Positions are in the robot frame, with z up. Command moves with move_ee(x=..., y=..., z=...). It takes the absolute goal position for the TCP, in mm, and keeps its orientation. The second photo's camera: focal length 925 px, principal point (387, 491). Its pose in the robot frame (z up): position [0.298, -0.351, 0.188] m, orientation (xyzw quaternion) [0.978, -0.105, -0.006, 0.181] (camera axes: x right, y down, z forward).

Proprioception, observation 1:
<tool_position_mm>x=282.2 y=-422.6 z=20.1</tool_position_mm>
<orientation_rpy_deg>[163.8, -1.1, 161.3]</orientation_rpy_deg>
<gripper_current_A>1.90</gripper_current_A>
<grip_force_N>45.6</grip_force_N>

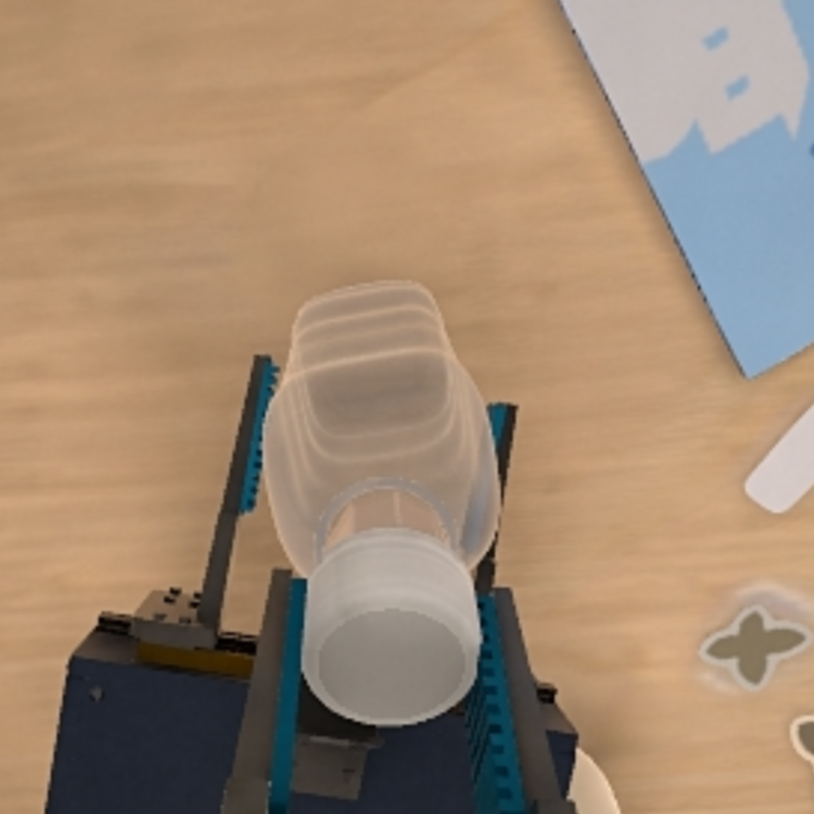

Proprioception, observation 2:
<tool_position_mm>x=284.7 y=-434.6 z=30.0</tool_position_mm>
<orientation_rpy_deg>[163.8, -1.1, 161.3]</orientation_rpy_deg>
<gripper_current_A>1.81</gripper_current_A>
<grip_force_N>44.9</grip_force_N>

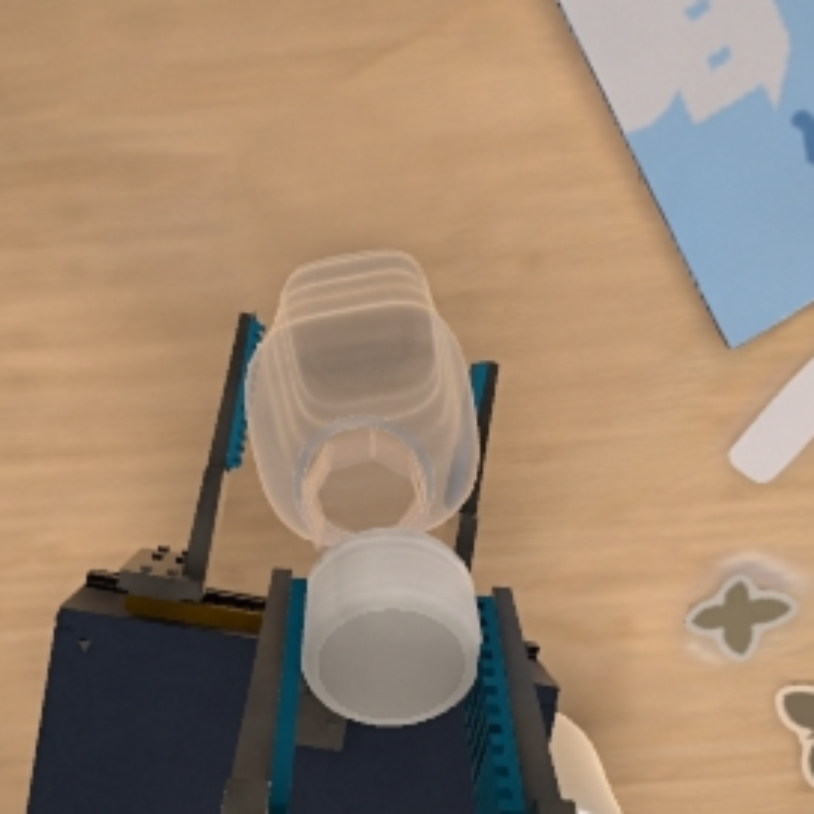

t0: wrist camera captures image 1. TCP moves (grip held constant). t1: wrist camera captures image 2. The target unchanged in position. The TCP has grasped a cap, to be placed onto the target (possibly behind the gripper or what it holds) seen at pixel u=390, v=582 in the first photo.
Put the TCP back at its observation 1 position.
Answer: move_ee(x=282.2, y=-422.6, z=20.1)

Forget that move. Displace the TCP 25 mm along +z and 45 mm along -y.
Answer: move_ee(x=284.7, y=-479.6, z=55.0)

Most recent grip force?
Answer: 44.9 N
